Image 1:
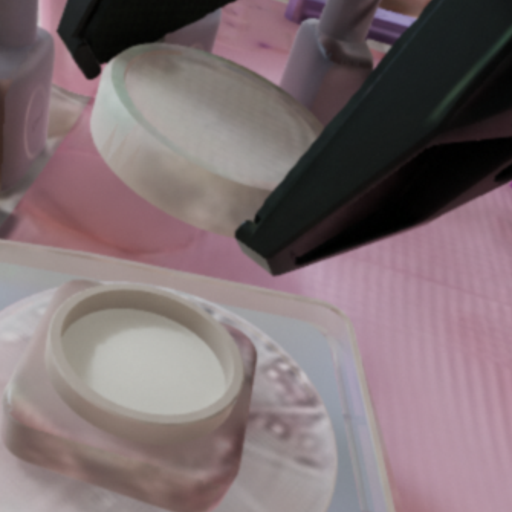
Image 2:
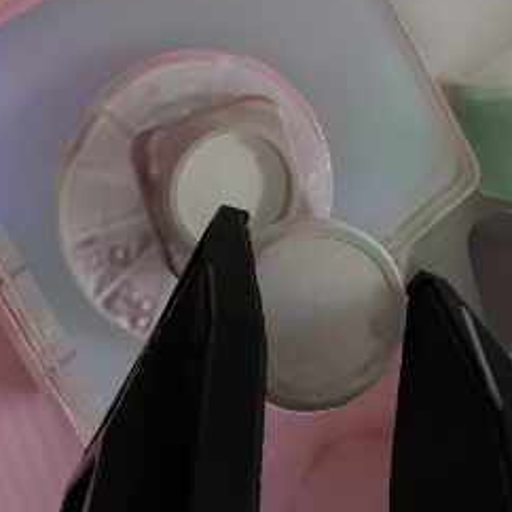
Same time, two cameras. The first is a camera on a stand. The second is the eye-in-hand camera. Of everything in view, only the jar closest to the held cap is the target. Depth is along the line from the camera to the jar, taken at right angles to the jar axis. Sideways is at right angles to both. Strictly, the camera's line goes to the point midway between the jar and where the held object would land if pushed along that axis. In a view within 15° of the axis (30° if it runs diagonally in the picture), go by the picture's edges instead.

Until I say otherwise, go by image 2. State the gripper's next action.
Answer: Swing the held cap's back end 4° up in the image and 7° away from the camera, pivoting on its leading end. Shift the held cap 12.1 mm up in the image and 13.3 mm toward the camera. Then push it straight on.
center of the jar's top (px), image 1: [147, 346]
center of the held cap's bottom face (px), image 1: [206, 158]
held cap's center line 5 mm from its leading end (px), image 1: [222, 123]
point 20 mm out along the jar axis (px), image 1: [185, 213]
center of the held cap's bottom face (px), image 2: [306, 307]
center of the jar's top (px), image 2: [237, 190]
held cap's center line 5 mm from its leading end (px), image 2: [315, 316]
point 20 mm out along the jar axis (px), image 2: [280, 207]
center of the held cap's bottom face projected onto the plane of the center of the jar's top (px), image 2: [265, 280]
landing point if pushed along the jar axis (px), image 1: [174, 268]
